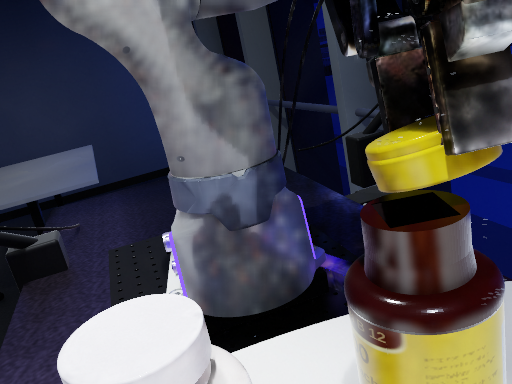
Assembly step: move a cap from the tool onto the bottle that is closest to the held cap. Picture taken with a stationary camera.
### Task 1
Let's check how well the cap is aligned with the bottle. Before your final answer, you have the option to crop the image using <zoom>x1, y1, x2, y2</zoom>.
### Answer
<zoom>252, 90, 512, 350</zoom>
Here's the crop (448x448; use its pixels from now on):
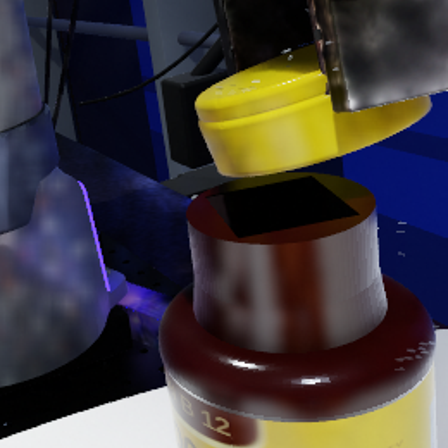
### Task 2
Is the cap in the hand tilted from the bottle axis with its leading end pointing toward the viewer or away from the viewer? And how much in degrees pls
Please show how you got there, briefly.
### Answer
If it were straight, the cap would be seen about 71° from end-on
It's seen about 77° from end-on
Its upper end leans 77 - 71 = 6° away from the viewer, so its leading end points toward the viewer
=> Toward, 6°
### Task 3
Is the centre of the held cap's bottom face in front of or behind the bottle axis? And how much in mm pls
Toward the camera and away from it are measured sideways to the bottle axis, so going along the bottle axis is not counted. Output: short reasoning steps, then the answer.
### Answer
Leading end at (319, 135), bottle at (277, 205)
Gap along the axis ≈ 7.5 mm
Pushed straight on, it lands at (321, 172)
Its miss has a component of 29.6 px away from the viewer
Scale that way ≈ 2.0 px/mm
Offset = 29.6 / 2.0 = 14.8 mm
=> Behind, 14.8 mm
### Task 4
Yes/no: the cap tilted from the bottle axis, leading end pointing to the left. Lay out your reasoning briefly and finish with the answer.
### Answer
Leading end at (319, 135)
10 mm back along its center line: (302, 87)
If it were straight, that would be at (315, 85)
The difference has a component of 13.1 px to the left
At about 5.65 px/mm, that's 13.1 / 5.65 = 2.3 mm
Its upper end leans asin(2.3 / 10) = 13° that way, so its leading end points to the right
=> No
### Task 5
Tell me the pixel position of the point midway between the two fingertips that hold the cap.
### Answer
(336, 108)
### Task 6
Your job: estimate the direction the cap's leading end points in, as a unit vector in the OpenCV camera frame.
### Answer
[0.37, 0.92, 0.13]
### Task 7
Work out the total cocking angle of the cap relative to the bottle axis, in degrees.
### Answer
15°
